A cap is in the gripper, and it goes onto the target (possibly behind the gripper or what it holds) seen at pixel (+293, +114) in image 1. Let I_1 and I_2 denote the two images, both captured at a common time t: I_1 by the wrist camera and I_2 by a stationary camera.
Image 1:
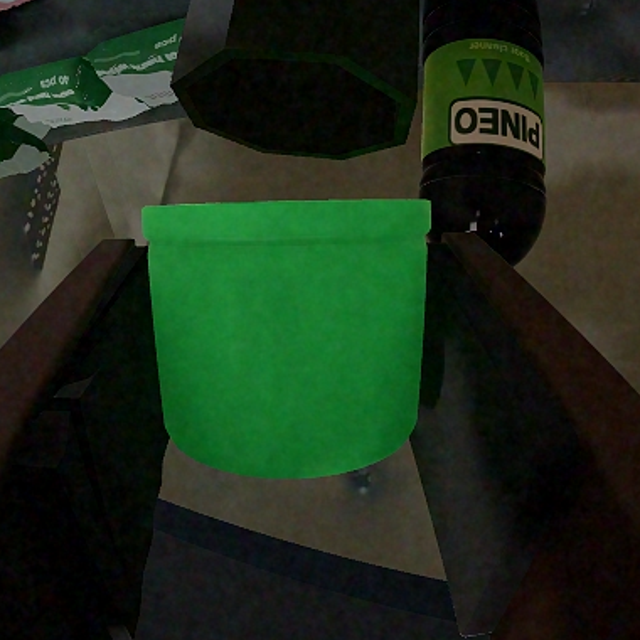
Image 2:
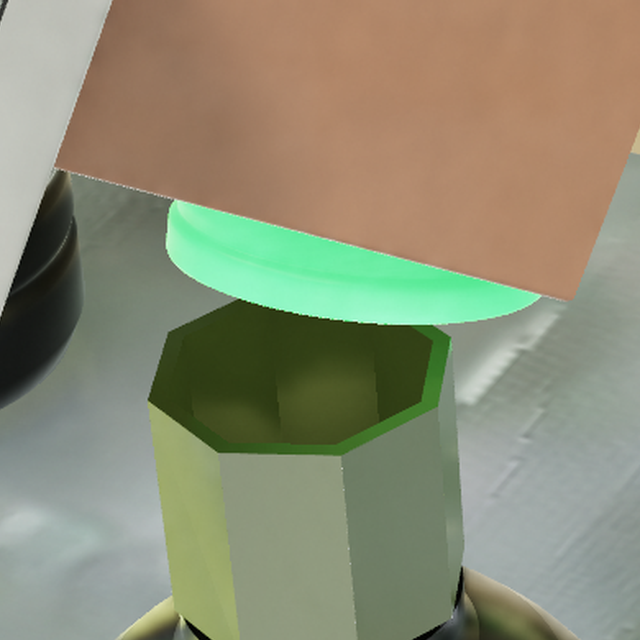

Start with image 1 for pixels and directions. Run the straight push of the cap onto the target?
Not yet. Swing the cap's tail end 9° left and 16° towards the camera, pivoting on its leading end. Shift the cap 6 mm towards the camera. Then slide it straight on.
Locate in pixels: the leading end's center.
(286, 200)
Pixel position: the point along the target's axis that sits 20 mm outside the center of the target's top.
(267, 315)
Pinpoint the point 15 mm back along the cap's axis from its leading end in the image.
(289, 339)
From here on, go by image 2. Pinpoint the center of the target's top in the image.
(302, 367)
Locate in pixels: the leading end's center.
(357, 264)
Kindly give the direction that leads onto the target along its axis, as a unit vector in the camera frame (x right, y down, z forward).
[0.04, 0.80, 0.60]
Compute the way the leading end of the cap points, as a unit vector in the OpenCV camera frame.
[-0.11, 0.93, 0.35]
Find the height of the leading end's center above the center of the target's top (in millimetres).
7
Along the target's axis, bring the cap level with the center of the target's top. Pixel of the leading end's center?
(362, 341)
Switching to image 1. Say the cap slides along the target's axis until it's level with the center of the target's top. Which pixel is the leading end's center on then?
(294, 137)
